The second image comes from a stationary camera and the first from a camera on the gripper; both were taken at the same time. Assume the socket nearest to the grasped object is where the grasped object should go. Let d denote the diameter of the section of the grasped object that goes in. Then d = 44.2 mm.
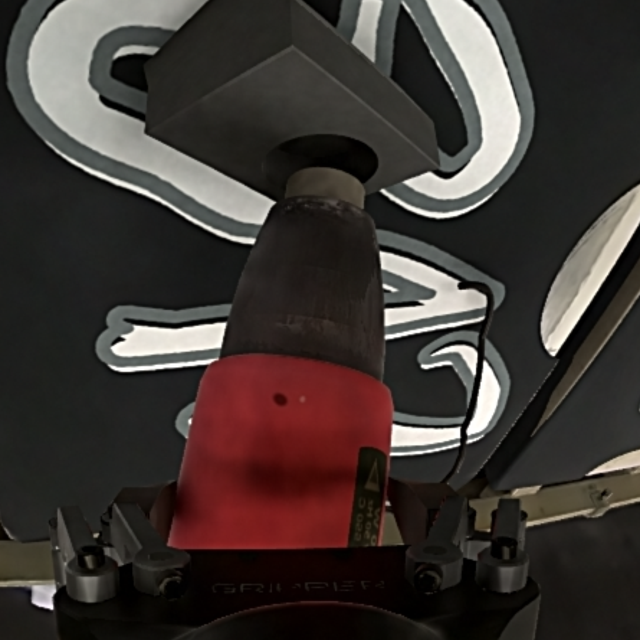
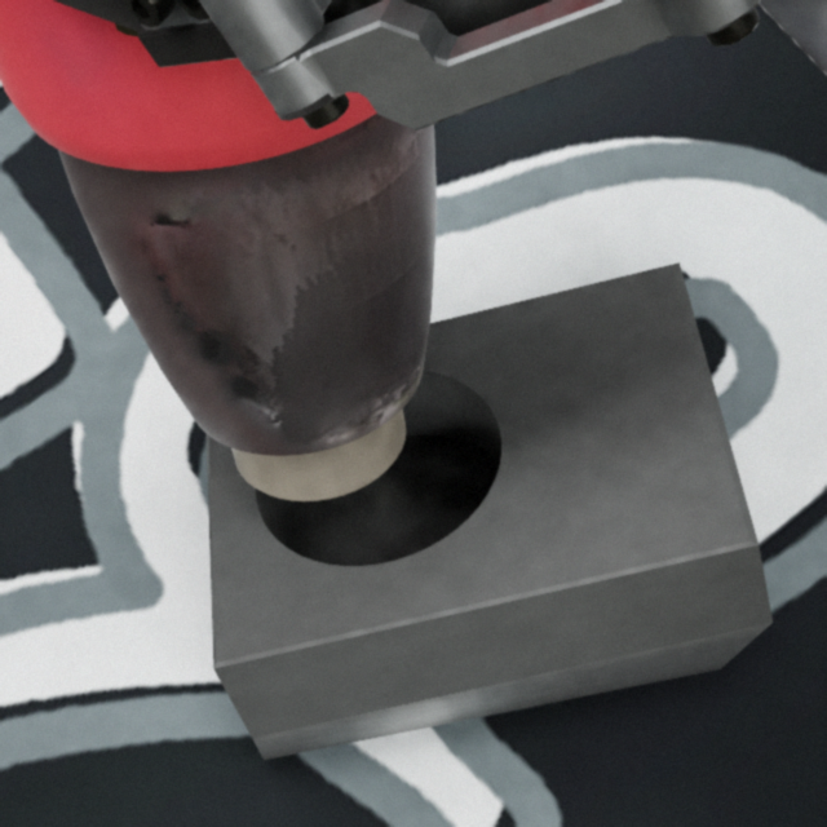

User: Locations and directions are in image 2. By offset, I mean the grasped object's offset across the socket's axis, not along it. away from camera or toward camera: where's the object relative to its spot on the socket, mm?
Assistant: away from camera, 6.3 mm
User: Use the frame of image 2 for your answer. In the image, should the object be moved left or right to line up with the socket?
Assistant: Right
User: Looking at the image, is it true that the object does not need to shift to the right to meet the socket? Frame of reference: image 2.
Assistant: No
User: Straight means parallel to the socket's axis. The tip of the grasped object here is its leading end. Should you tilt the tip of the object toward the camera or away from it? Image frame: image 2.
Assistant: away
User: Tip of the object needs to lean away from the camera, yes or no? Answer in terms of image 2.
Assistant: Yes
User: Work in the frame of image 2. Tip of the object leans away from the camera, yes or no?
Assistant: No
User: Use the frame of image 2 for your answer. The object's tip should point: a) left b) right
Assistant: b
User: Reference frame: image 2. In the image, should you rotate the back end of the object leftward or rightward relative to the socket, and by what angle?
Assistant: Leftward, 7.5°
